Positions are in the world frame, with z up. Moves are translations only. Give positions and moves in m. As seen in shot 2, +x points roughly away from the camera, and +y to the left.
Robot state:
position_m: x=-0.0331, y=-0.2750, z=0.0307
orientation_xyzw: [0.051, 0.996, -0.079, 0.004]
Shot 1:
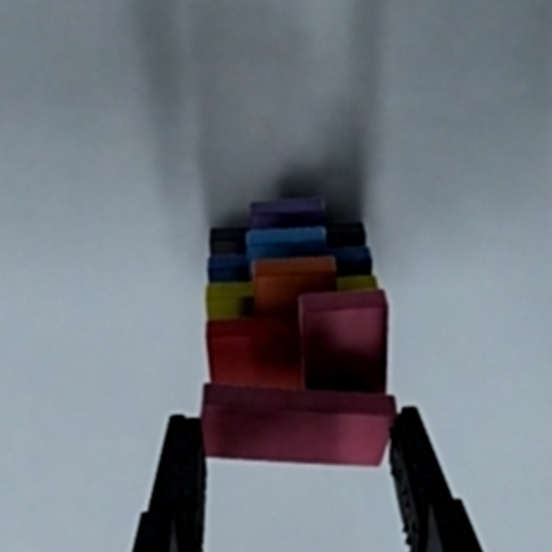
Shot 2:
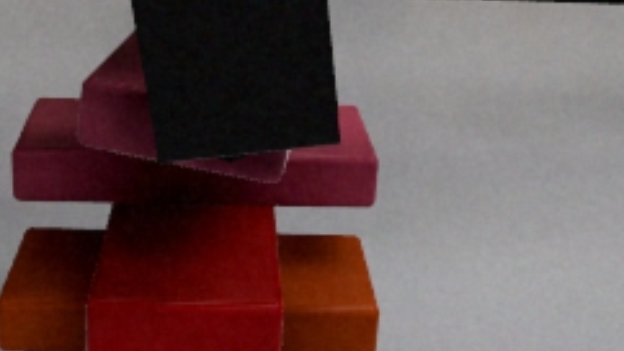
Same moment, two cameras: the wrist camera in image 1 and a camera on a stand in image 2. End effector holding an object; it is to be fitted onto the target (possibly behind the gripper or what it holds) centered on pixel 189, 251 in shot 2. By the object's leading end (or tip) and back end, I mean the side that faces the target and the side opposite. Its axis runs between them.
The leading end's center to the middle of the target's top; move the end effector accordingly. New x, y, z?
x=-0.0411, y=-0.2718, z=0.0156

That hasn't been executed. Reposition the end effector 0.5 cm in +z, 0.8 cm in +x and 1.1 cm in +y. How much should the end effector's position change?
x=0.0080, y=0.0110, z=0.0050
